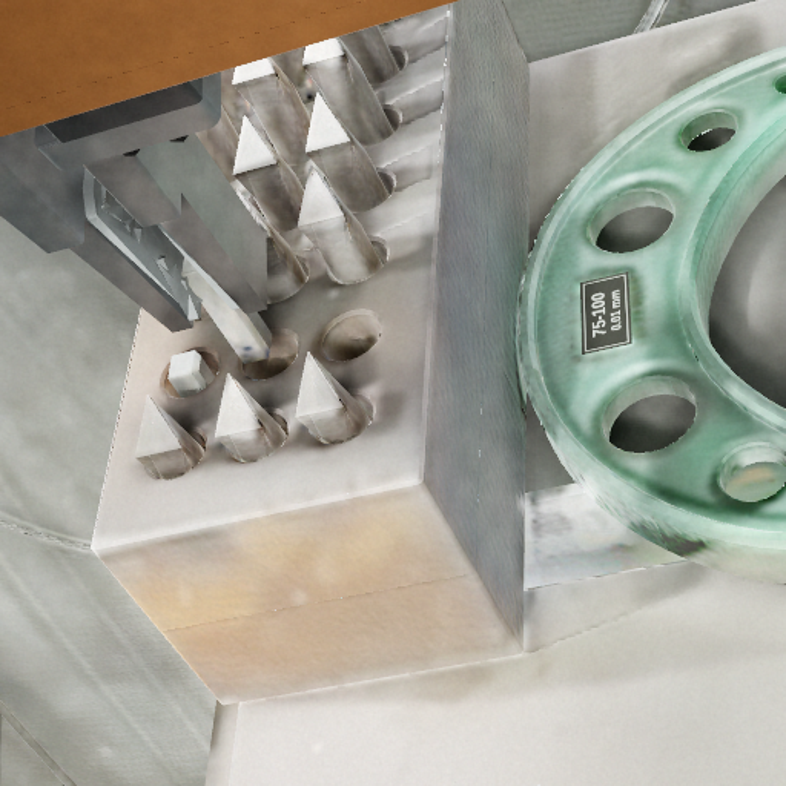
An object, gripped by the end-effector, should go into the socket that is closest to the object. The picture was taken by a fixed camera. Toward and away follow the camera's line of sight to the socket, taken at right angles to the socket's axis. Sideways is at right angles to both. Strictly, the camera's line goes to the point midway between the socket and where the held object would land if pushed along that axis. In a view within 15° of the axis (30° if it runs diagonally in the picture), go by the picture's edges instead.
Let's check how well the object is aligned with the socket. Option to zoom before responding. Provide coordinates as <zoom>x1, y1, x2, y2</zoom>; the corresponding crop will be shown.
<zoom>190, 260, 350, 420</zoom>
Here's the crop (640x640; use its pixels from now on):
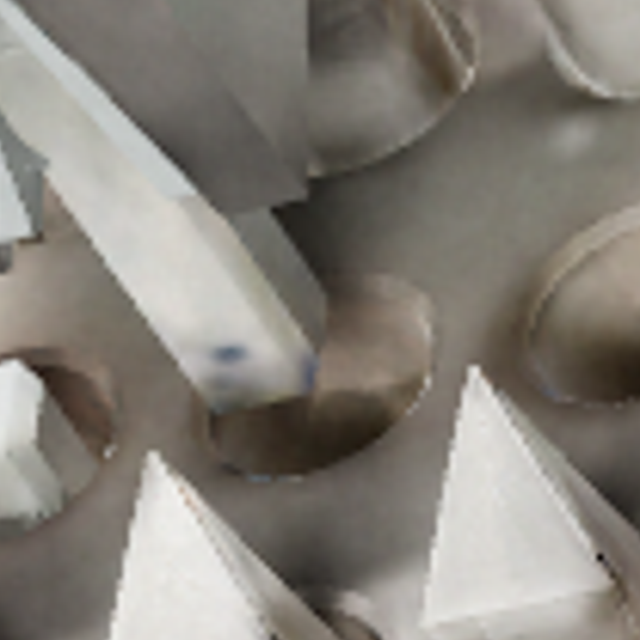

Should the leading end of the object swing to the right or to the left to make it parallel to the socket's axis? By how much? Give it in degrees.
left, 1.6°

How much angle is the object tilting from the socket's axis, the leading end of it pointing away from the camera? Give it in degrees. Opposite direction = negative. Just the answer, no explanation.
2.5

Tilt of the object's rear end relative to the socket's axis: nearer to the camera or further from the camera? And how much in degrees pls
nearer, 2.5°

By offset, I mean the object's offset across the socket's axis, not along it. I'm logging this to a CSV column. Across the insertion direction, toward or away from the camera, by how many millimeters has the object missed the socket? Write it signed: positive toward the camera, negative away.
-2.5

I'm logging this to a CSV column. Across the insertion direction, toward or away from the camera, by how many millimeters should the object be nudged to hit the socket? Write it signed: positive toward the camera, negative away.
2.5

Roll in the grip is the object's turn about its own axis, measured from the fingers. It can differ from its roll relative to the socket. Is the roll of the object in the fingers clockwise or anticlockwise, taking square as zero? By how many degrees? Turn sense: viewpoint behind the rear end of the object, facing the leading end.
clockwise, 1.0°
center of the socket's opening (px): [314, 376]
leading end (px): [277, 355]
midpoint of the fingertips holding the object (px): [106, 88]
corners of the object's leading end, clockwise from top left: [226, 321], [339, 295], [328, 389], [215, 415]
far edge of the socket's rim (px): [272, 309]
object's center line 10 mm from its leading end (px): [188, 225]
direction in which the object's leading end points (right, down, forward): [0.37, 0.60, 0.71]

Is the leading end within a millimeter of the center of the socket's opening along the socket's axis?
yes
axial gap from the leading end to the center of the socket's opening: 0.0003 m
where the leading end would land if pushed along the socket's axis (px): [280, 359]
